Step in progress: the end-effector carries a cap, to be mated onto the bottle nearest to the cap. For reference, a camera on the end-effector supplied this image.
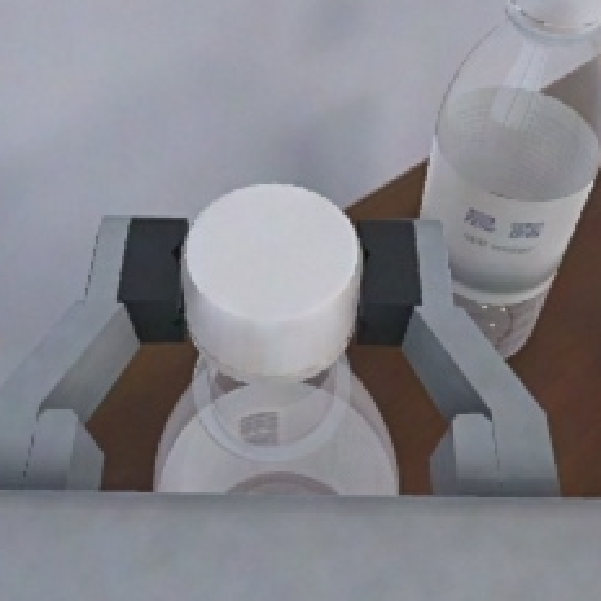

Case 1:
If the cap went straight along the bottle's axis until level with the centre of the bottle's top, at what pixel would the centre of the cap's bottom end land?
(274, 378)
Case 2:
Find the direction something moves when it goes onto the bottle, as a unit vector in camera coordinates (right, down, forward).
[0.00, 0.73, 0.69]
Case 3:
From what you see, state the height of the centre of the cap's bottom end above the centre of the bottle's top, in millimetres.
27
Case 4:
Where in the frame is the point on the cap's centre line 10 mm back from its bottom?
(271, 275)
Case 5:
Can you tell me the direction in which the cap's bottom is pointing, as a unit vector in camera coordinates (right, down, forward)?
[-0.02, 0.75, 0.66]
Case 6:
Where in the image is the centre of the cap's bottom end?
(271, 308)
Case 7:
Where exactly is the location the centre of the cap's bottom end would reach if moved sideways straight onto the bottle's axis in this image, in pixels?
(269, 309)
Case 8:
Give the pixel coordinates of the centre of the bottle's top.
(272, 379)
